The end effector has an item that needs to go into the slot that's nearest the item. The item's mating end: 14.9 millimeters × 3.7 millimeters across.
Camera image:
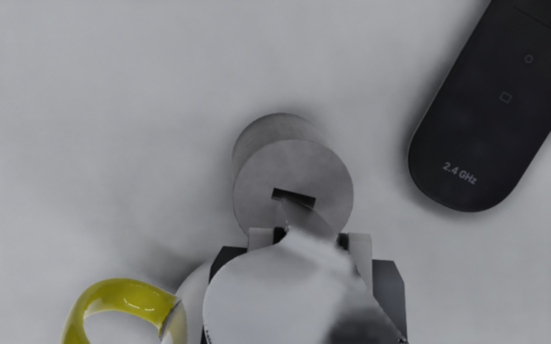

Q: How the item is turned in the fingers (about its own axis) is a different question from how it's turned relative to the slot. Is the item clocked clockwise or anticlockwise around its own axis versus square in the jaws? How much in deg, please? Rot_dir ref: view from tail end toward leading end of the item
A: 21° clockwise

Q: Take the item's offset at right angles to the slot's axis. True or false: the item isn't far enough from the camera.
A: False

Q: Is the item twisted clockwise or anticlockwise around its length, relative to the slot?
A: Clockwise

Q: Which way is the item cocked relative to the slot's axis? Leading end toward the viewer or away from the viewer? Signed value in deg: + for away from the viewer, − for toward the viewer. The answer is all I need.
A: 14

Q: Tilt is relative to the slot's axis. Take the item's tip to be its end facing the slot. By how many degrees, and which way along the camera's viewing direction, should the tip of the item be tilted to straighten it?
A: 14° toward the camera
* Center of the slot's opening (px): [293, 198]
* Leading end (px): [296, 207]
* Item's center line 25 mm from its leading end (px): [298, 212]
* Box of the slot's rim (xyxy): [270, 187, 316, 209]
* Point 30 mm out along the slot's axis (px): [302, 225]
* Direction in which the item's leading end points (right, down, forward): [0.01, -0.01, 1.00]
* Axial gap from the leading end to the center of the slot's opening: 1.3 mm
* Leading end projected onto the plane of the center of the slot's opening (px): [296, 206]
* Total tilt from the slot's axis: 14°
